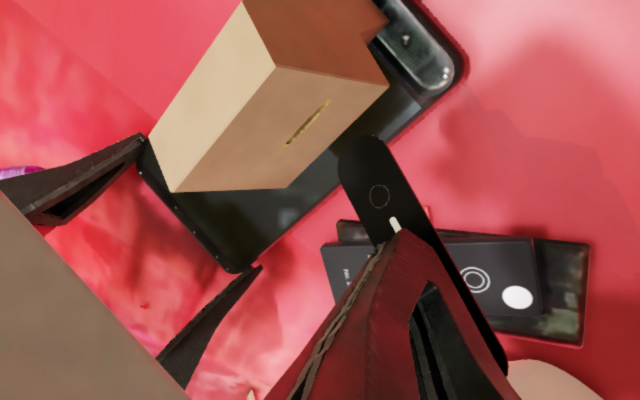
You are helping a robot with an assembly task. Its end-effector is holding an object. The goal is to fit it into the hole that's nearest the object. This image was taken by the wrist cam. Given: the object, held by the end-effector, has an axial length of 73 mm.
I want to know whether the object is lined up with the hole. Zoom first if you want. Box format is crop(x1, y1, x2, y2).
crop(210, 10, 490, 290)
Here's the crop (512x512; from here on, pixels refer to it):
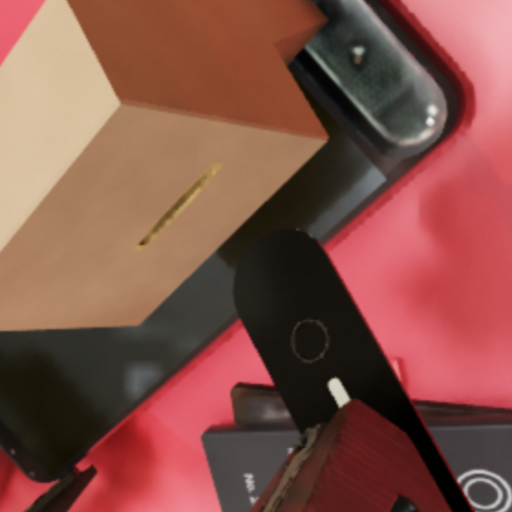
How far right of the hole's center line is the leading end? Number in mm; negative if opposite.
8.6
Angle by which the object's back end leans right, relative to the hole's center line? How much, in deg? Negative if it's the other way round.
0
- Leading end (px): (258, 241)
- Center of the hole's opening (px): (177, 208)
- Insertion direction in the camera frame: [-0.42, -0.84, 0.34]
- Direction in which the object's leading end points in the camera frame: [-0.43, -0.85, 0.32]
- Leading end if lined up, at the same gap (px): (207, 267)
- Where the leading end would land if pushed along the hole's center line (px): (226, 183)
